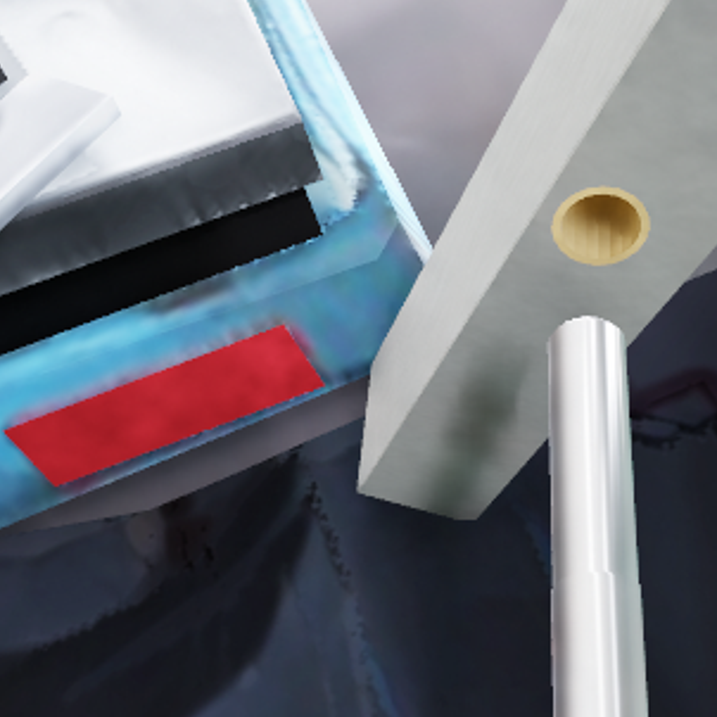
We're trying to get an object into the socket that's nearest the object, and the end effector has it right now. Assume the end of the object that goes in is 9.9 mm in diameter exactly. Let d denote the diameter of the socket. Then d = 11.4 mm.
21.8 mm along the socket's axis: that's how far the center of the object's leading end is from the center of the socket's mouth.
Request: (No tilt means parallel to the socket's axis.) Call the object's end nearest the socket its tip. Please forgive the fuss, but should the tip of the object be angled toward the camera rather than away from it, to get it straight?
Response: No

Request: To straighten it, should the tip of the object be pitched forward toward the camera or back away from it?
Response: The tip should be pitched back away from the camera.

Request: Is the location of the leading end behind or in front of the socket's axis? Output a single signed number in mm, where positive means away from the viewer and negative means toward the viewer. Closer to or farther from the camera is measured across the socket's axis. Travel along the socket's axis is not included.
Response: -1.7

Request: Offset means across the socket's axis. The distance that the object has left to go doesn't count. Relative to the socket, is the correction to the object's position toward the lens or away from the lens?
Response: Away from the lens

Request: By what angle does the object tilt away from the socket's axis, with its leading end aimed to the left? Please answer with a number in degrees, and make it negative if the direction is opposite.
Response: 1

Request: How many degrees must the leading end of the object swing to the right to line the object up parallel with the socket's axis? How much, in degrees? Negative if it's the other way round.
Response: 1
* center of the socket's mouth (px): (600, 227)
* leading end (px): (586, 337)
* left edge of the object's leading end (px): (547, 339)
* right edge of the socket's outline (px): (641, 225)
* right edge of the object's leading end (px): (625, 335)
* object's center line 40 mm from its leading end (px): (597, 629)
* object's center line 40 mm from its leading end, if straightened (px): (591, 615)
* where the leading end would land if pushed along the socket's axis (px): (584, 219)
